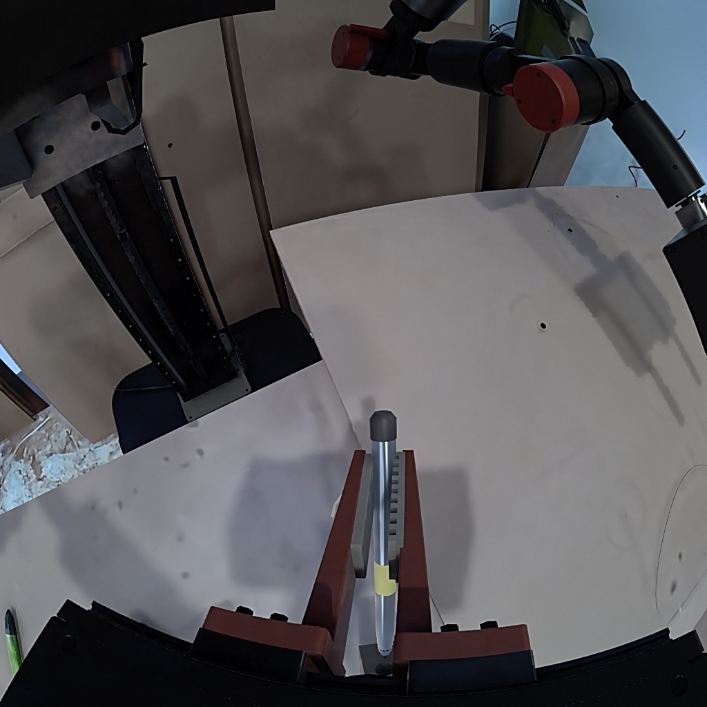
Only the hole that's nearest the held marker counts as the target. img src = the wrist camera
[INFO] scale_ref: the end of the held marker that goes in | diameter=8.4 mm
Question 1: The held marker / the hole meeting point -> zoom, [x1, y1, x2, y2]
[330, 600, 430, 700]
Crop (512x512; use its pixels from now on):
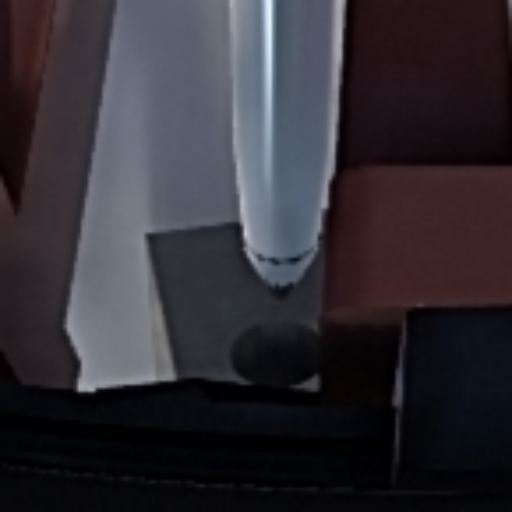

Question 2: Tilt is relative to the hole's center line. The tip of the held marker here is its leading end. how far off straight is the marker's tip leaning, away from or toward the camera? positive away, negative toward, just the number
+5°

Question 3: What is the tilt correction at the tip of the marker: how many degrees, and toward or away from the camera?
5° toward the camera

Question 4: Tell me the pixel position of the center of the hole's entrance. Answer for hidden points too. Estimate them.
(278, 354)

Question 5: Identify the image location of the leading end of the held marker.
(280, 291)

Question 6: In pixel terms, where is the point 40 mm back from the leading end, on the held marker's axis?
(282, 35)

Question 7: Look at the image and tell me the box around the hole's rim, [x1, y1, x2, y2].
[228, 320, 328, 388]

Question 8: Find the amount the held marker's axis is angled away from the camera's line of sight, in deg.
36°

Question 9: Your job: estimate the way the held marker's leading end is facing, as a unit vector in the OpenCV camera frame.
[0.04, 1.00, 0.08]

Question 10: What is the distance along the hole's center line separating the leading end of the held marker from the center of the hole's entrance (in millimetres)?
11.0 mm

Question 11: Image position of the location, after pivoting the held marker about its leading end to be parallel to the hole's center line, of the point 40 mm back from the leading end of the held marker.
(275, 11)

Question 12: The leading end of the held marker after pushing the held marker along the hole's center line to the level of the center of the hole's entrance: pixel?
(281, 354)

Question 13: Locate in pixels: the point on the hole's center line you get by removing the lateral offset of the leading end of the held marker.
(277, 291)

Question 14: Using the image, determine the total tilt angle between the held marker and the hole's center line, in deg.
5°

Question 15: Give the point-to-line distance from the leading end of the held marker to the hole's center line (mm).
0.4 mm
